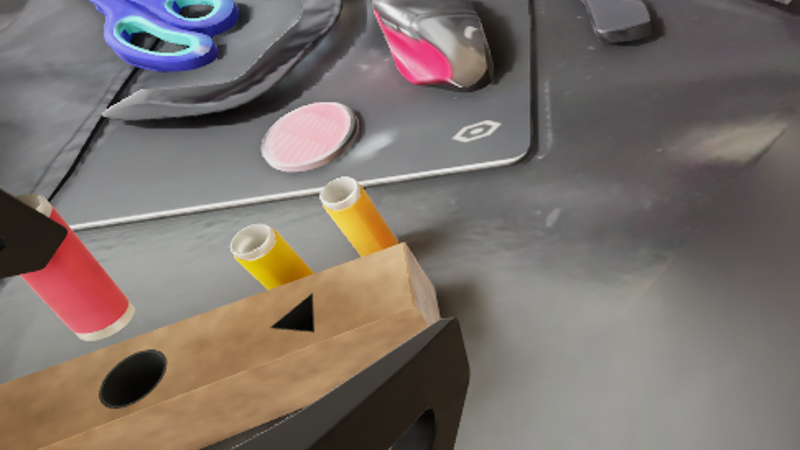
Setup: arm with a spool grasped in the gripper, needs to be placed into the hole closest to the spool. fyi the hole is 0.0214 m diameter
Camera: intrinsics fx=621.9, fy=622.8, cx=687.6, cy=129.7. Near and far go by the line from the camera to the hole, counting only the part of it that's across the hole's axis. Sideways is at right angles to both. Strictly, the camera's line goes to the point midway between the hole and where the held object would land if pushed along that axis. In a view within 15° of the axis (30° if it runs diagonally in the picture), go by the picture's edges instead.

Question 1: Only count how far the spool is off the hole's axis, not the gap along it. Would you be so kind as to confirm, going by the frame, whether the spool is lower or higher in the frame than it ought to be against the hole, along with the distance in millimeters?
Higher, 10.4 mm
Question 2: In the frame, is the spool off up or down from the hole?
up
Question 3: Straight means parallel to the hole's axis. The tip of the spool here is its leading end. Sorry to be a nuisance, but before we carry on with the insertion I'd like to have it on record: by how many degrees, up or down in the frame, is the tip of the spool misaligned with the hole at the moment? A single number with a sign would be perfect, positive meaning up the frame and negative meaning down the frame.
-10°
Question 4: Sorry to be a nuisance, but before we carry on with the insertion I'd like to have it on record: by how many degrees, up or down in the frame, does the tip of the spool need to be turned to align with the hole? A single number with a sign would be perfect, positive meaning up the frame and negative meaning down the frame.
+10°
